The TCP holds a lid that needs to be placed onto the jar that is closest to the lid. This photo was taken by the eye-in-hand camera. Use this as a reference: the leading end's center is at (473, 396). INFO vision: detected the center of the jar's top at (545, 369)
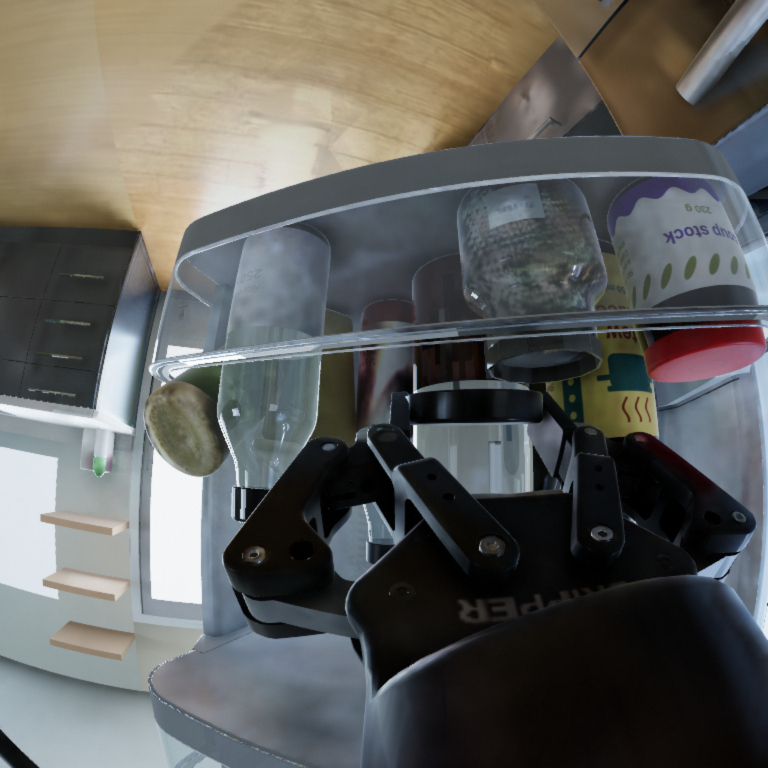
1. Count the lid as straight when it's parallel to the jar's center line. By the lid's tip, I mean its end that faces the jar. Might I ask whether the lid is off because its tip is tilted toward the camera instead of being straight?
Yes
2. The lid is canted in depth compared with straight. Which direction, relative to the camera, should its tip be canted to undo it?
Away from the camera
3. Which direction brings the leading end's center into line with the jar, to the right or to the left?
Right
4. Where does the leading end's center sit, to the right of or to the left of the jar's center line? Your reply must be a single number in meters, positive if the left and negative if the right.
0.0320
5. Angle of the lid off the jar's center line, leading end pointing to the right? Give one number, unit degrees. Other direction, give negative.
1.0
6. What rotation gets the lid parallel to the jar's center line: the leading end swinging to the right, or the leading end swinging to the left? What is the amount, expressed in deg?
Left, 1.0 deg
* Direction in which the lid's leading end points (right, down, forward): [0.01, -0.99, 0.12]
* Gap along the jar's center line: 0.0118 m
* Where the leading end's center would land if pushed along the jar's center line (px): (472, 369)
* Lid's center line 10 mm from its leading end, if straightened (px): (473, 419)
